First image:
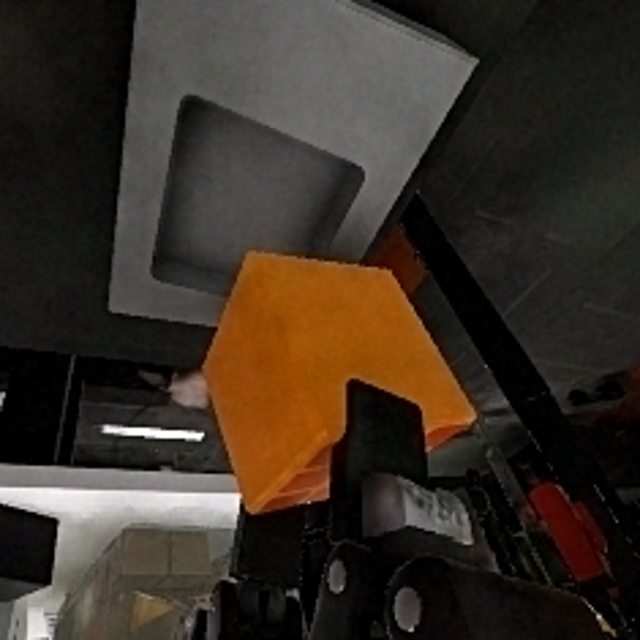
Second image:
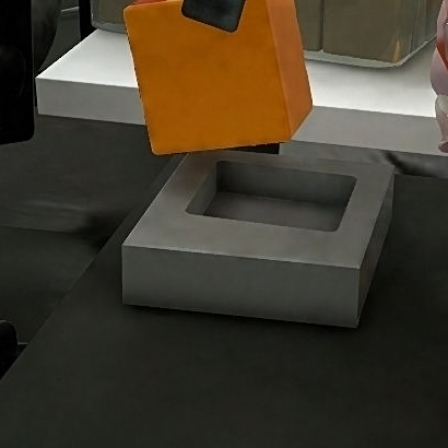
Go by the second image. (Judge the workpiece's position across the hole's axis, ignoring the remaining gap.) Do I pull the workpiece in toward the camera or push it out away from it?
Pull it in toward the camera, 25 mm.
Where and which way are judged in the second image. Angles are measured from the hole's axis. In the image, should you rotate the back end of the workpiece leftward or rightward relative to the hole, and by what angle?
Rightward, 11°
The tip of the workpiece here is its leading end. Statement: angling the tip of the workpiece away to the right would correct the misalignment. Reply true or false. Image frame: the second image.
false
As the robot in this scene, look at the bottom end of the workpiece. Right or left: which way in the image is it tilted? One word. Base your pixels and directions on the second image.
right
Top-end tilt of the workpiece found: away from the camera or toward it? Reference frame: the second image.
The top end is tilted 7° away from the camera.
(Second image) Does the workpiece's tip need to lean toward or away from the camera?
It needs to lean away from the camera.
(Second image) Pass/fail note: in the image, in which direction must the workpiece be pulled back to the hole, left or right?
Right
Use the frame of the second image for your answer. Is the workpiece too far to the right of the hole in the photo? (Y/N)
N
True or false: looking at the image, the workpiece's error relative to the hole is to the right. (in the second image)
False
